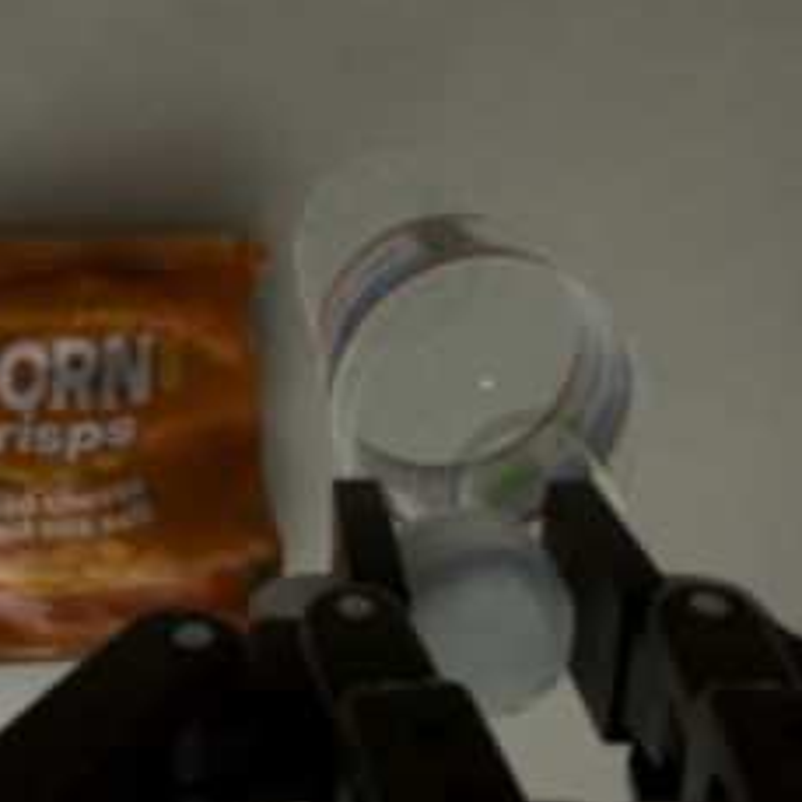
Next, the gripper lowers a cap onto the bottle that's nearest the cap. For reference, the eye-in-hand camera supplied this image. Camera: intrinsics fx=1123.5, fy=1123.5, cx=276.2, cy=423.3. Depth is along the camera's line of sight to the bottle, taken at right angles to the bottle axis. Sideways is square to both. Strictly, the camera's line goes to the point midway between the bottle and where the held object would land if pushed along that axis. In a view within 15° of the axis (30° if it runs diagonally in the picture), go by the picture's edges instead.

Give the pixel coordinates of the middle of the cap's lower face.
(459, 593)

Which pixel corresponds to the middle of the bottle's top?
(530, 488)

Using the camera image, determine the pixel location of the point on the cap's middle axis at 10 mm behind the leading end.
(473, 625)

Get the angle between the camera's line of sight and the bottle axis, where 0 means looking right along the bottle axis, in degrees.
30°

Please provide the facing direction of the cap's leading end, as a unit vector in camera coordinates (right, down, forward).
[-0.05, -0.29, 0.95]

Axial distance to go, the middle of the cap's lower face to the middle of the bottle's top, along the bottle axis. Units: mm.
34.7 mm

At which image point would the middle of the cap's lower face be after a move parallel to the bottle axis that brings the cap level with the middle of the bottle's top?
(420, 492)
